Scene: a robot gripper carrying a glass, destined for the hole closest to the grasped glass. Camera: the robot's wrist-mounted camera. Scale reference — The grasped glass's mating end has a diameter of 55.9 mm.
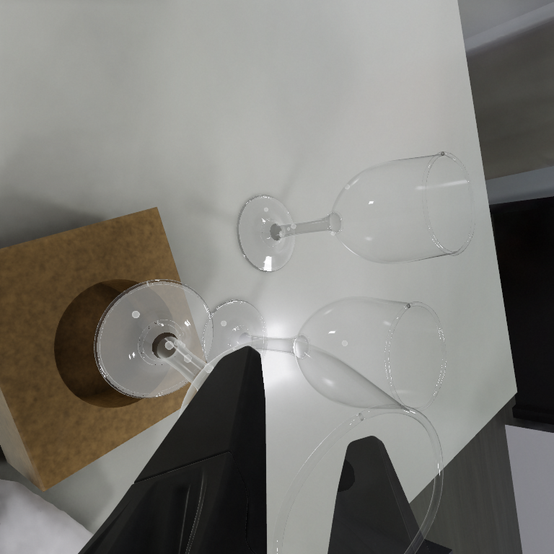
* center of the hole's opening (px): (120, 342)
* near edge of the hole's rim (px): (55, 336)
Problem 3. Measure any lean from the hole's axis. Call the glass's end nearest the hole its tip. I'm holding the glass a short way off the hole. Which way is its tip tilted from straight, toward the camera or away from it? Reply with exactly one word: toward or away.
away
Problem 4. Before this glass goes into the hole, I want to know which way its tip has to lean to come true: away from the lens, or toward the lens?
Toward the lens
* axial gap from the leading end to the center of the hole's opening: 8 mm
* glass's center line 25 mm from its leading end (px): (176, 355)
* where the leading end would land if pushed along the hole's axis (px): (148, 337)
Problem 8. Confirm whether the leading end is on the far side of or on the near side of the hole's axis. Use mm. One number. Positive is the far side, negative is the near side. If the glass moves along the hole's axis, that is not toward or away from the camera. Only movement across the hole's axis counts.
13
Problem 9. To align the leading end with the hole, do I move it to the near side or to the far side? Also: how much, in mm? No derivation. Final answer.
13 mm to the near side
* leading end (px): (156, 338)
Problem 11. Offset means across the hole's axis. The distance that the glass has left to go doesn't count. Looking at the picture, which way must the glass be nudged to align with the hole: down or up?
Down
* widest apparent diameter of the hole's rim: 131 px
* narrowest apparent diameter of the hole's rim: 119 px
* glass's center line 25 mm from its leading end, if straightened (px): (186, 341)
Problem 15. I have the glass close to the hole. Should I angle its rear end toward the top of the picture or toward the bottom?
Top
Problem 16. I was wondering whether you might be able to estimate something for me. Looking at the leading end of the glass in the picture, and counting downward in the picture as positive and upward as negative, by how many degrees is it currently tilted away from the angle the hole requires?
-15°
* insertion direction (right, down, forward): [-0.68, 0.04, 0.73]
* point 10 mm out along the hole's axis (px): (130, 344)
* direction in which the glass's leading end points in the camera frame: [-0.54, -0.18, 0.82]
